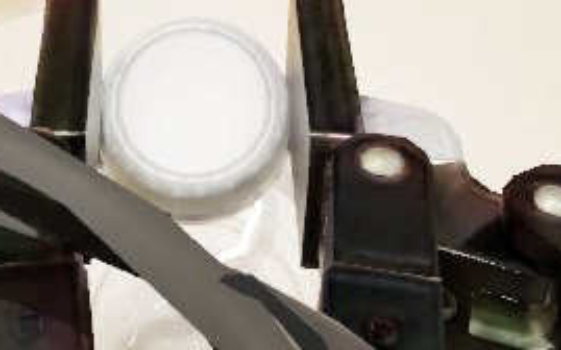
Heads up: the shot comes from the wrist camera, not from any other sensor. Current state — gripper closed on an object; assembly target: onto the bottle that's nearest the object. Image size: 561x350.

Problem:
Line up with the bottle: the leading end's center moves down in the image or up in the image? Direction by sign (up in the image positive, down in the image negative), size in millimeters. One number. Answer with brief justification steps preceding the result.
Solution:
Leading end at (191, 124), bottle at (196, 203)
Gap along the axis ≈ 64.2 mm
Pushed straight on, it lands at (193, 224)
Its miss has a component of 21.2 px down in the image
Scale that way ≈ 5.35 px/mm
Offset = 21.2 / 5.35 = 4.0 mm
Answer: 4.0
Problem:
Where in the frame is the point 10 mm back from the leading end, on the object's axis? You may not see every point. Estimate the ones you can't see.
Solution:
(192, 105)
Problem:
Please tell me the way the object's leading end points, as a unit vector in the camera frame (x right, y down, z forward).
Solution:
[0.03, 0.45, 0.89]
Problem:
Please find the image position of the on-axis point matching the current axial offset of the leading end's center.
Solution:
(195, 97)
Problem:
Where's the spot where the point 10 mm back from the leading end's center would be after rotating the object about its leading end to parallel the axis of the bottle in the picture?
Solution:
(191, 103)
